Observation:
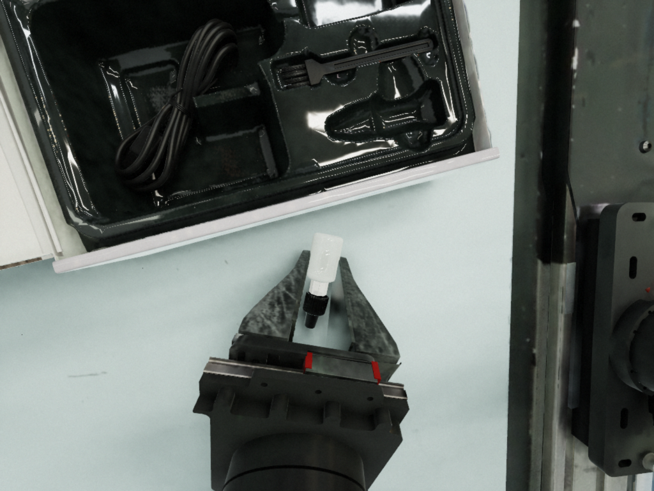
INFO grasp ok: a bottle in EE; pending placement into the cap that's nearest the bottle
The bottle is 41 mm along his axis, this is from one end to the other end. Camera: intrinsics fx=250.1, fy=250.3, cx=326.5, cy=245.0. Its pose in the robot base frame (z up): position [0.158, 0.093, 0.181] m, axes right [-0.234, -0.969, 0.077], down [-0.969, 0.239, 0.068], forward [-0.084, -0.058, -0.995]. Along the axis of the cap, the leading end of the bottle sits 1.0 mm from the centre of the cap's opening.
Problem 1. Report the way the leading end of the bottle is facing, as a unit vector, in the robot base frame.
[-0.91, 0.41, -0.05]
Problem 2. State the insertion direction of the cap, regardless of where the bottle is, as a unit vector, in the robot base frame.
[-0.88, 0.47, 0.00]
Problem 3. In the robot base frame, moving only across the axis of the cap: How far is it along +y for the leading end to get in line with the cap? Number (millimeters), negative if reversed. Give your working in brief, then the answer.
Move right ≈ 0.4 mm, along [-0.47, -0.88, 0.10]
Move to the far side ≈ 0.0 mm, along [-0.05, -0.09, -0.99]
y: 0.4 × -0.88 + 0.0 × -0.09 = -0.4 mm
Answer: -0.4
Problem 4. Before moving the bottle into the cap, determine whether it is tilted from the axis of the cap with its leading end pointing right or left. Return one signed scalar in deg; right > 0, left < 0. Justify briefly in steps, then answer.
Leading end at x=317, y=293
30 mm back along its center line: x=325, y=250
If it were straight, that would be at x=328, y=251
The difference has a component of 2.7 px left
At about 1.46 px/mm, that's 2.7 / 1.46 = 1.8 mm
Its back end leans asin(1.8 / 30) = 3° that way, so its leading end points right
Answer: +3
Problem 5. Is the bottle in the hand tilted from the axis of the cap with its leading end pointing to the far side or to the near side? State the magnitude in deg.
3° to the far side
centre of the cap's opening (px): x=317, y=294
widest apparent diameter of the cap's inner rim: 20 px
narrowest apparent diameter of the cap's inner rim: 5 px
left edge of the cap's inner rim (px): x=308, y=292
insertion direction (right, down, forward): [-0.25, 0.97, 0.04]
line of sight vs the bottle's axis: 73°
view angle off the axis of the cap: 76°
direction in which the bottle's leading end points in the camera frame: [-0.19, 0.98, 0.10]
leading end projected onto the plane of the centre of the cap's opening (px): x=317, y=294
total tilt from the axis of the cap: 5°
